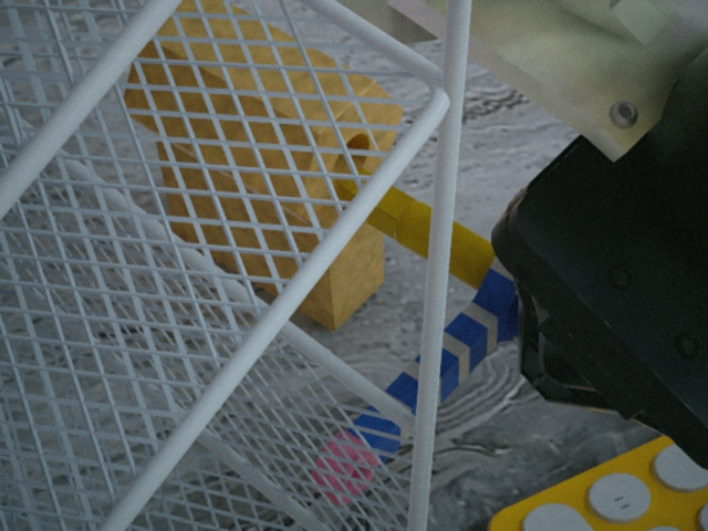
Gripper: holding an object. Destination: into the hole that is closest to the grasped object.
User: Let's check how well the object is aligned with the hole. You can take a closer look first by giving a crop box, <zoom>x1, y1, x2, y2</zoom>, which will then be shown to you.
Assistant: <zoom>280, 130, 430, 280</zoom>
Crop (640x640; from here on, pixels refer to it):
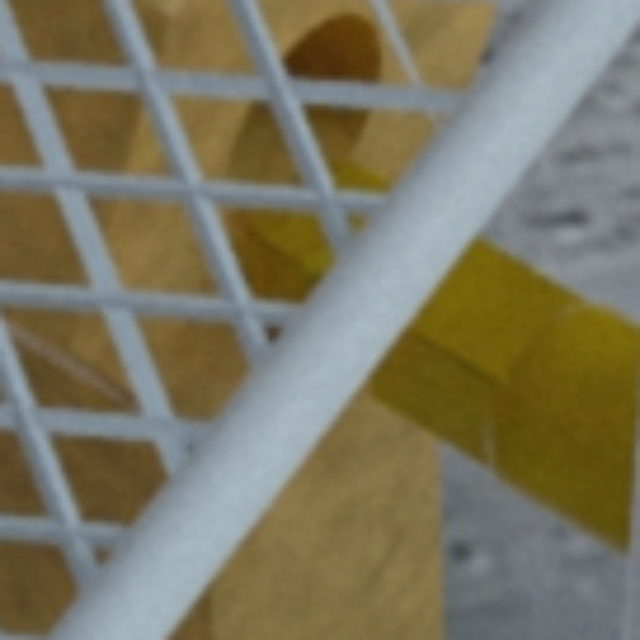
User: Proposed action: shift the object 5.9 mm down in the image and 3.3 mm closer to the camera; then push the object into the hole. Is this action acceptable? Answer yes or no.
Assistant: No. That move goes the wrong way. Shift the object 5.9 mm up in the image and 3.3 mm closer to the camera. Then push it straight in.
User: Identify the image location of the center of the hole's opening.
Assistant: (303, 127)
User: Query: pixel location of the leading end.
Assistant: (276, 228)
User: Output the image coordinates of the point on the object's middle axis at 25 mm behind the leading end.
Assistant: (608, 426)
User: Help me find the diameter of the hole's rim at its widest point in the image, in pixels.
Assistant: 253 px
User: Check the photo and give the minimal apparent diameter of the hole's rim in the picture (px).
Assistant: 112 px
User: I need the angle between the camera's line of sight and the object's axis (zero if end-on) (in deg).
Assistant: 64 deg
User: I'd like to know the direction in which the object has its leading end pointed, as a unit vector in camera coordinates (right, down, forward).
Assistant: [-0.77, -0.48, 0.42]
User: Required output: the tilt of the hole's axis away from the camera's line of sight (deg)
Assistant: 63 deg
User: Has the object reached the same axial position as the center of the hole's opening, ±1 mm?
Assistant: Yes
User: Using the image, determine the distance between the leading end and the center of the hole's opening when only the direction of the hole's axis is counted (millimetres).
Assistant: 0.1 mm
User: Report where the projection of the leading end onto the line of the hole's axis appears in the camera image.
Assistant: (304, 127)
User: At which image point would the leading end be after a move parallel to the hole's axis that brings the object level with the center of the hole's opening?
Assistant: (275, 227)
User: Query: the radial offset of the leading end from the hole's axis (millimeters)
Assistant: 6.8 mm
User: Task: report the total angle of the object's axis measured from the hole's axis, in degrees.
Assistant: 1 deg
